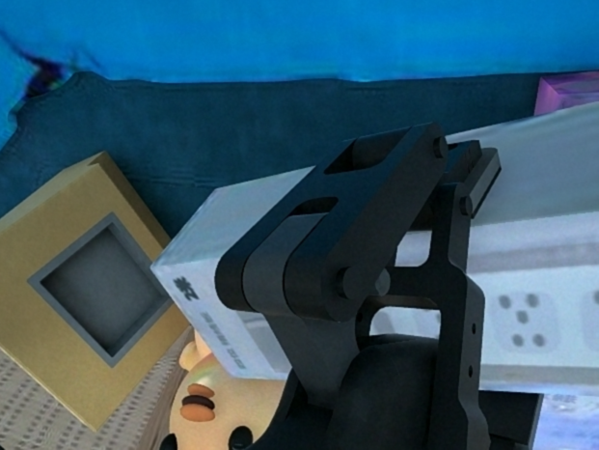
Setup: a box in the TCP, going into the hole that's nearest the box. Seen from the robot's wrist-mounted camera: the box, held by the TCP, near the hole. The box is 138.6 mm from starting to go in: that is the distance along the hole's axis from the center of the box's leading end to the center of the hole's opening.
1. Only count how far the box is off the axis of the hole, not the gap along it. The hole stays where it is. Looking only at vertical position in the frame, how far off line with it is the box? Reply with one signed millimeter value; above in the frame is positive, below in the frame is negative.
+15.6 mm
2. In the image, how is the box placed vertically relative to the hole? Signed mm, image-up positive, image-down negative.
+15.6 mm
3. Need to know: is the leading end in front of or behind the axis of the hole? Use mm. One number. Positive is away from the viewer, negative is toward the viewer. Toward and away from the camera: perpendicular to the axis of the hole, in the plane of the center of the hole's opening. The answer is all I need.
-7.1
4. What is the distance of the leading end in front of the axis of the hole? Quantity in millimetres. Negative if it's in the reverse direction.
7.1
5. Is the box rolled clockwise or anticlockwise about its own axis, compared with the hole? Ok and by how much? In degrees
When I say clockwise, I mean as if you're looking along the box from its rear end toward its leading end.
0°
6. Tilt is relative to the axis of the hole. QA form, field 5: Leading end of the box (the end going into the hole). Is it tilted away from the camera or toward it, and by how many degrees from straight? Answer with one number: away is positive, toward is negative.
-11°
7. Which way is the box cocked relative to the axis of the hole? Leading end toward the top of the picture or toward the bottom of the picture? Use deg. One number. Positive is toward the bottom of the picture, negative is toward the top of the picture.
10
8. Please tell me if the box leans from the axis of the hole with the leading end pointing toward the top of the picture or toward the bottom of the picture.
Down
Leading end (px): (221, 281)
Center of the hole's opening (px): (112, 289)
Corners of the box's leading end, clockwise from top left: (214, 188), (274, 291), (229, 378), (147, 267)
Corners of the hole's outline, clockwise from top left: (38, 281), (112, 221), (171, 296), (111, 358)
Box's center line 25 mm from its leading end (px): (260, 278)
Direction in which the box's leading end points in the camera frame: [-0.85, 0.14, 0.51]
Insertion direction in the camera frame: [-0.72, 0.02, 0.69]
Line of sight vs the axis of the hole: 25°
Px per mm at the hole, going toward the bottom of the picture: 1.4
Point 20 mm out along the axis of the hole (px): (124, 292)
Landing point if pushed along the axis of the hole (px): (108, 267)
